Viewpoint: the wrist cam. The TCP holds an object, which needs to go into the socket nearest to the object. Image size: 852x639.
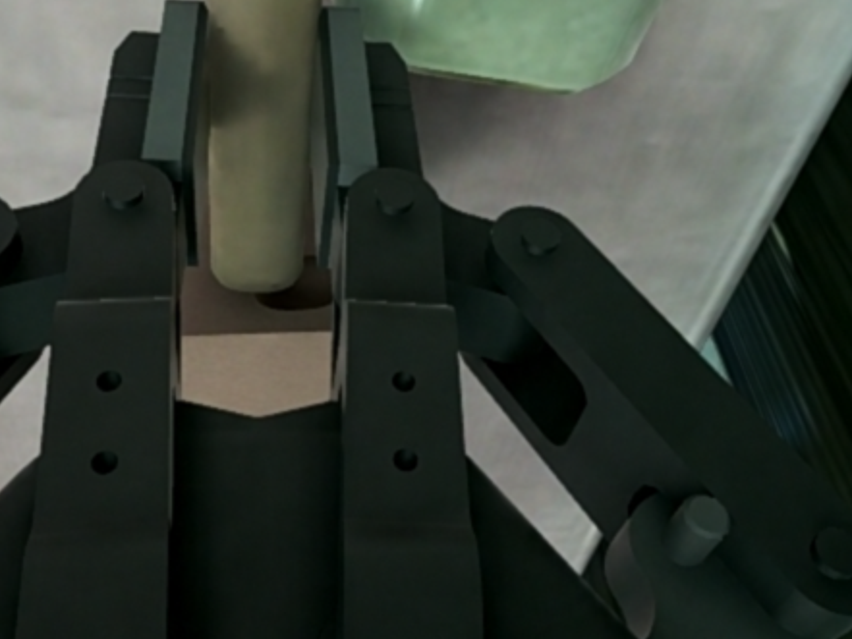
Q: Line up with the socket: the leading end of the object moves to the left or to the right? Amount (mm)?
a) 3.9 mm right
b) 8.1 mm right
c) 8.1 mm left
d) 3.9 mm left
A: b
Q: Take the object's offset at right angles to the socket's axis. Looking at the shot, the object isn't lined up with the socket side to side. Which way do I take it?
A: Right
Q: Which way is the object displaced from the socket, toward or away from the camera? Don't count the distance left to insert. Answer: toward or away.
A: away
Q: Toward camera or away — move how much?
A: 3.9 mm toward the camera.
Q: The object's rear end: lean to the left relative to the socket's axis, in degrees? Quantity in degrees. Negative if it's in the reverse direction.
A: -7
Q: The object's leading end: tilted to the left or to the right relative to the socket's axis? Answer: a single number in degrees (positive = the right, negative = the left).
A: -7
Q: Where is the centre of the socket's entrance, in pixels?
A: (300,282)
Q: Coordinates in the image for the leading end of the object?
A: (257,268)
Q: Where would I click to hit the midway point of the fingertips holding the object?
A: (261,77)
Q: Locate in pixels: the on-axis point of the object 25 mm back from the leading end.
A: (259,175)
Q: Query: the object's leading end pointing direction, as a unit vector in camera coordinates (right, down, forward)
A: [-0.10, 0.69, 0.72]
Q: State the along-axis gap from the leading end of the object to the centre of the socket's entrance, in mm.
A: 1.4
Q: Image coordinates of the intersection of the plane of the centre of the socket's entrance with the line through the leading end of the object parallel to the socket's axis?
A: (257,273)
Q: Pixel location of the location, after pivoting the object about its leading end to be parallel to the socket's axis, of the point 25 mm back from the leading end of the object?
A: (242,176)
